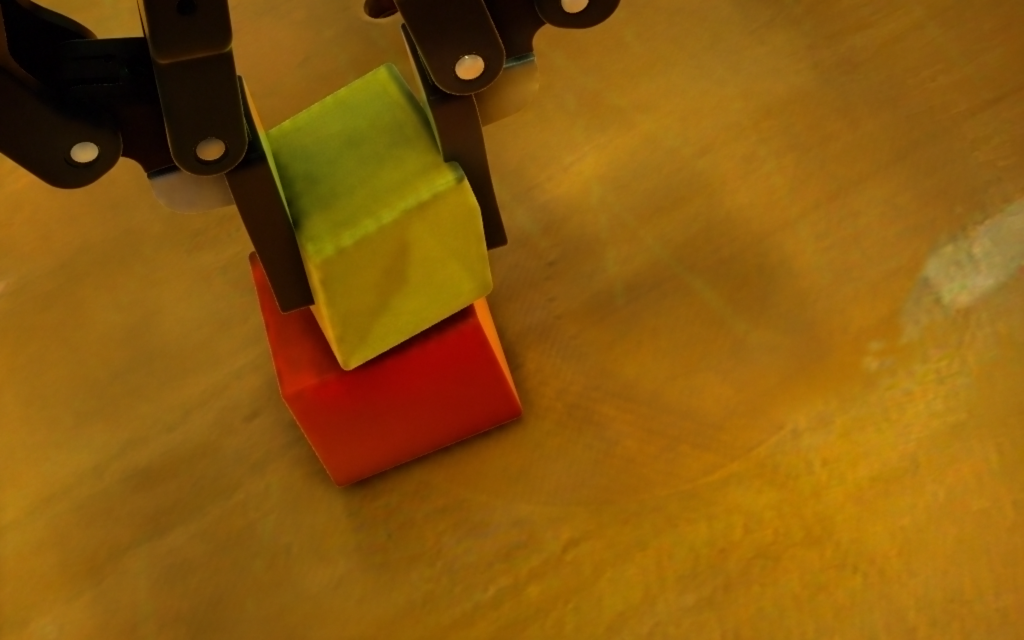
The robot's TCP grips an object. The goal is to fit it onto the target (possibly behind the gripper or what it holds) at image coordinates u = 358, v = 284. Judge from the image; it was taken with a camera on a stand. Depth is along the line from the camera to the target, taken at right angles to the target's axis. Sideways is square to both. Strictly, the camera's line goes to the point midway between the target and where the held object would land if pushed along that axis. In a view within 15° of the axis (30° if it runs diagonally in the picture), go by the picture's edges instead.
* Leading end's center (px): (386, 274)
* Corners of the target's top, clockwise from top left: (241, 251), (432, 176), (482, 319), (280, 398)
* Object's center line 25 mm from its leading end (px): (340, 178)
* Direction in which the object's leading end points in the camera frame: [0.27, 0.63, 0.73]
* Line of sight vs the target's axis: 44°
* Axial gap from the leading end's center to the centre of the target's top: 3.3 mm
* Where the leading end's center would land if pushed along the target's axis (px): (392, 285)
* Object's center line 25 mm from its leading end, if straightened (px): (341, 179)
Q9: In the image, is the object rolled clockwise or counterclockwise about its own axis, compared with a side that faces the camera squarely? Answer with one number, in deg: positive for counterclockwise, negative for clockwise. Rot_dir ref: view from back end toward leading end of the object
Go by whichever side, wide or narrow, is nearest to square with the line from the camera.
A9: +3
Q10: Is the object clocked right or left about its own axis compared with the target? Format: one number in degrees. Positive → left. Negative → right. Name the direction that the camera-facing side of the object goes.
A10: -9
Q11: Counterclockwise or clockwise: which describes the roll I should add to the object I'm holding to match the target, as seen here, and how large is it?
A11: Clockwise, 9°.
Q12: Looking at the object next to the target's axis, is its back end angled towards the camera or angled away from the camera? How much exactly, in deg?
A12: Away, 1°
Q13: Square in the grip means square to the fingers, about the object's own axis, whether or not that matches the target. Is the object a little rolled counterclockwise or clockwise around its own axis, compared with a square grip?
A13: Counterclockwise
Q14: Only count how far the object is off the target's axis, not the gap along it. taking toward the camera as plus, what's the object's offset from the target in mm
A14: +4.0 mm
